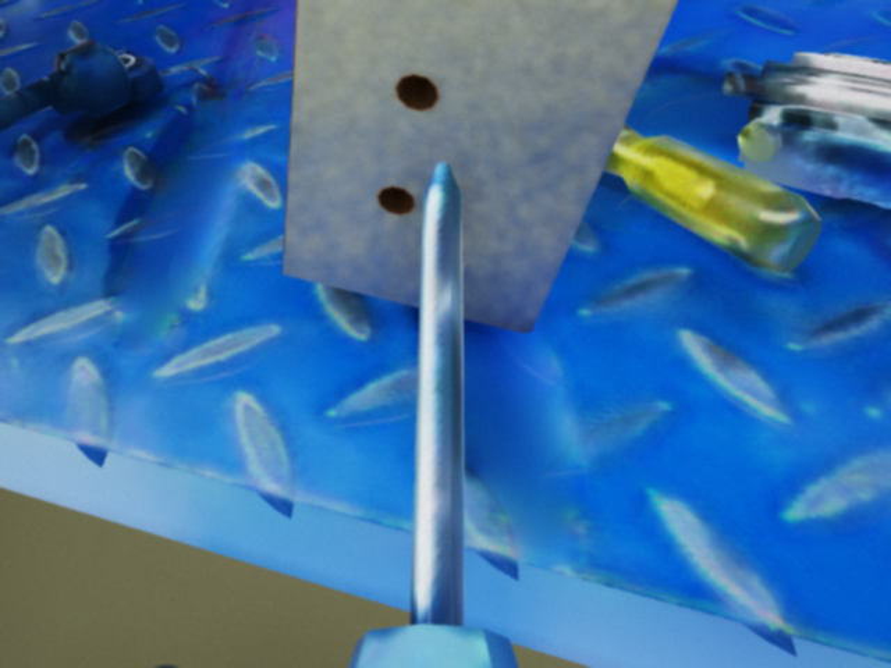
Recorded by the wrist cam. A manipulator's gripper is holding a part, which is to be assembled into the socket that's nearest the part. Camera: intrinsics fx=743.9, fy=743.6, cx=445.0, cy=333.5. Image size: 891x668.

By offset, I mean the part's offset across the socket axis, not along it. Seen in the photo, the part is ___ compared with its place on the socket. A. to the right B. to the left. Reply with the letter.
A
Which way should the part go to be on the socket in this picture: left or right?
left
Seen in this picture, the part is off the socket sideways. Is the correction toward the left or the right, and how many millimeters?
Toward the left, 7.4 mm
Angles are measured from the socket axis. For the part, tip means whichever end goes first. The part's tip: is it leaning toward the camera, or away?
toward
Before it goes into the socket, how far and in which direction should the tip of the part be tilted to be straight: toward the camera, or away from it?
7° away from the camera
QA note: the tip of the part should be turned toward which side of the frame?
Right
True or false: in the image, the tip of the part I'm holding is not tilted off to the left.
False
